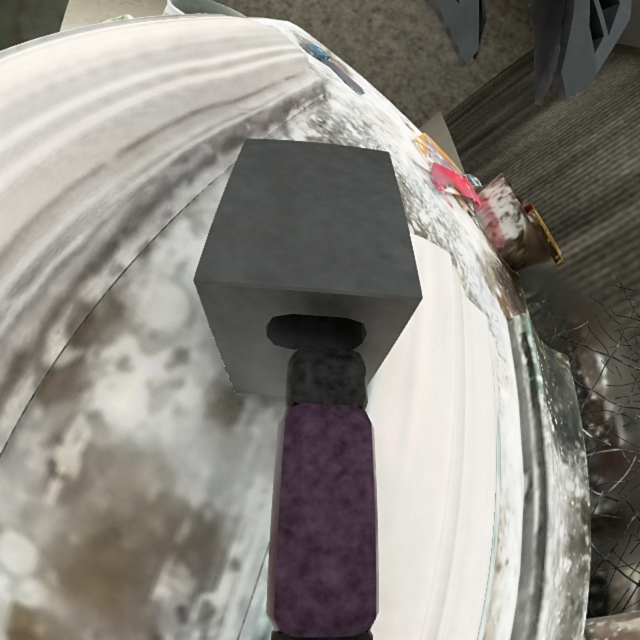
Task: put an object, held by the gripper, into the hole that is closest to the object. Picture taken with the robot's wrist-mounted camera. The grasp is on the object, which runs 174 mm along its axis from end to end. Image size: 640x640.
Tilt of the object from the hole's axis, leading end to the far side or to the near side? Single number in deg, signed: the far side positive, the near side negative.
7.3
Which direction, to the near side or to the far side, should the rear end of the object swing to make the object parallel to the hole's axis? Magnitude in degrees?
7.3 deg to the far side
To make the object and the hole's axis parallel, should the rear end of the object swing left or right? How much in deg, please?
0.0 deg
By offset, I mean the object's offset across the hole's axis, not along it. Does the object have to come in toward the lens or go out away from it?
in
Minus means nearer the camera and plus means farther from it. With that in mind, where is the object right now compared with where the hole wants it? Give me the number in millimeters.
+7.6 mm
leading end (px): [326, 354]
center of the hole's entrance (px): [316, 335]
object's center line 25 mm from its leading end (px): [324, 457]
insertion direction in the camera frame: [0.02, -0.85, 0.53]
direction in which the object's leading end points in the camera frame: [0.02, -0.78, 0.63]
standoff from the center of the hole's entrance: 1.2 mm
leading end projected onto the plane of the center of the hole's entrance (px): [326, 350]
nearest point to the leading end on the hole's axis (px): [315, 339]
